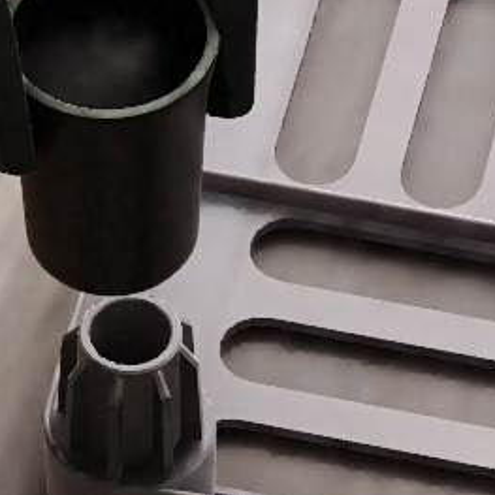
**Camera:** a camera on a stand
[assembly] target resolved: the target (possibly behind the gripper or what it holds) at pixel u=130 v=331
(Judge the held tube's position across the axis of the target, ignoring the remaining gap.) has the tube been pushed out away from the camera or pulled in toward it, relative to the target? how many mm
pulled in toward the camera, 8 mm
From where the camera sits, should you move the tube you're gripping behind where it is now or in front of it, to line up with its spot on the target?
Behind
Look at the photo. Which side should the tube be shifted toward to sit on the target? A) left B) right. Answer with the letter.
B
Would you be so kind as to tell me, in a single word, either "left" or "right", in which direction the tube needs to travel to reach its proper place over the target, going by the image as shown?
right
